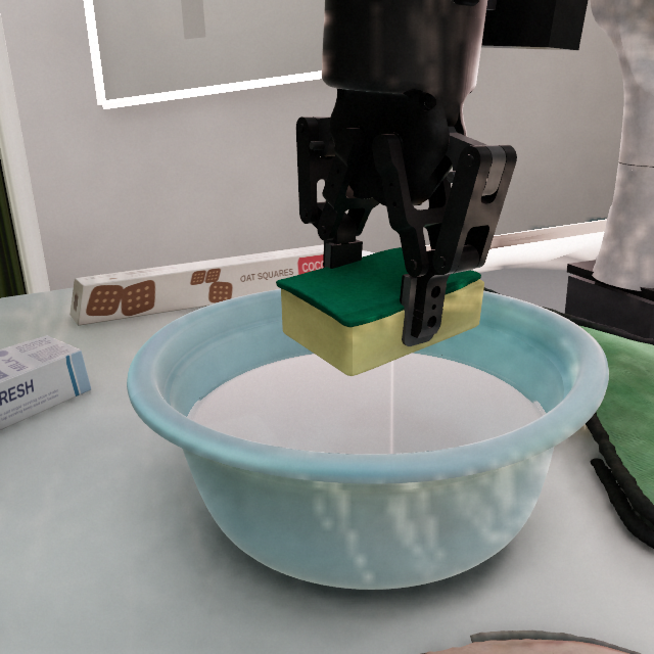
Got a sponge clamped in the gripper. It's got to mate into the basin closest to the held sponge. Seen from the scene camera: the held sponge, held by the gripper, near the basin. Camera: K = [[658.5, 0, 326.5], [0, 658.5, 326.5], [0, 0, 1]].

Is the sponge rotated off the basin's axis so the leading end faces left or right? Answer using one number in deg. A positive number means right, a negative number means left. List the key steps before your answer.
Leading end at [380, 329]
30 mm back along its center line: [381, 280]
If it were straight, that would be at [380, 278]
The difference has a component of 1.3 px right
At about 1.83 px/mm, that's 1.3 / 1.83 = 0.7 mm
Its tail end leans asin(0.7 / 30) = 1° that way, so its leading end points left
So: -1

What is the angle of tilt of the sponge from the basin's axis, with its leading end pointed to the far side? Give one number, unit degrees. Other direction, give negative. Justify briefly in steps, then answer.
Leading end at [380, 329]
30 mm back along its center line: [381, 280]
If it were straight, that would be at [380, 278]
The difference has a component of 1.6 px to the near side
At about 0.49 px/mm, that's 1.6 / 0.49 = 3.3 mm
Its tail end leans asin(3.3 / 30) = 6° that way, so its leading end points to the far side
So: 6

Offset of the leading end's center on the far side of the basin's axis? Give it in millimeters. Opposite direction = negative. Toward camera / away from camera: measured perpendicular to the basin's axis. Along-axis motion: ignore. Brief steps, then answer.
Leading end at [380, 329], basin at [364, 374]
Gap along the axis ≈ 25.0 mm
Pushed straight in, it lands at [380, 370]
Its miss has a component of 4.2 px to the far side
Scale that way ≈ 0.7 px/mm
Offset = 4.2 / 0.7 = 6.0 mm
So: 6.0
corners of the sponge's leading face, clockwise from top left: [277, 332], [402, 291], [481, 326], [350, 379]
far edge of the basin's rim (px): [365, 313]
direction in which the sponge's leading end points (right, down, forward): [0.01, 0.90, 0.44]
